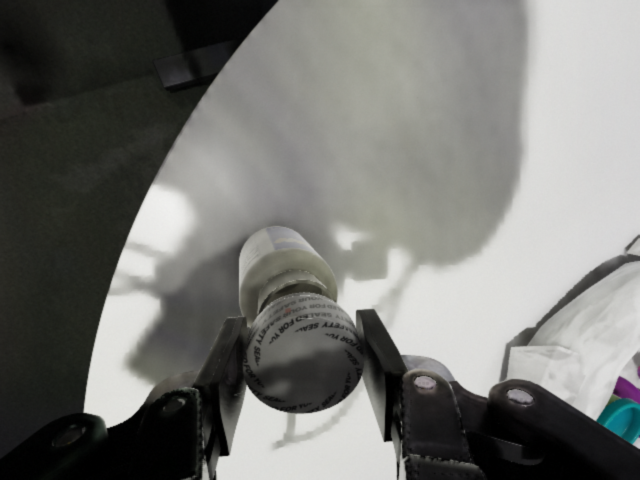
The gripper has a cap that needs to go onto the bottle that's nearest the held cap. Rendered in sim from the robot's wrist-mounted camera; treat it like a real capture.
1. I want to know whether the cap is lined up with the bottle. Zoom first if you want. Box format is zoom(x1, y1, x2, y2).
zoom(200, 250, 380, 430)
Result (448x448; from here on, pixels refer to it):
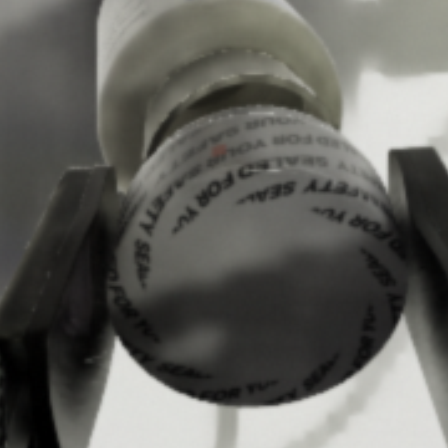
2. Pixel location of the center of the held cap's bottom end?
[256, 211]
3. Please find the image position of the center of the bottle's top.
[247, 171]
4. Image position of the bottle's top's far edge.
[279, 253]
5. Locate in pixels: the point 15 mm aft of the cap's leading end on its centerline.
[258, 283]
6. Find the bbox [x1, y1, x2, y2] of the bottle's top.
[142, 75, 344, 264]
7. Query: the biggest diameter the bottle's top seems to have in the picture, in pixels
208 px
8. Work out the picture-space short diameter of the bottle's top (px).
181 px
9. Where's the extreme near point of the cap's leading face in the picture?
[214, 111]
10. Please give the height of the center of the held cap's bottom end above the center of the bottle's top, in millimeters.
7.3 mm
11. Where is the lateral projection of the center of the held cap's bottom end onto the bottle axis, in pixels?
[256, 194]
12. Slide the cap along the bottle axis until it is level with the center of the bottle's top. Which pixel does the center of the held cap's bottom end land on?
[247, 188]
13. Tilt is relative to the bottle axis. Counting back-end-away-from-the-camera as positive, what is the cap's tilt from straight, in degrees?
2.8 degrees
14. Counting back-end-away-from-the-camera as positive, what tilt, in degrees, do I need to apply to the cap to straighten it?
-2.8 degrees
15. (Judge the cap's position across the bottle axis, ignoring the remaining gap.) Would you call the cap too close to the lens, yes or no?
No
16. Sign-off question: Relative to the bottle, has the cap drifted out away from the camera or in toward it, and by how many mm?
Out away from the camera, 2.8 mm
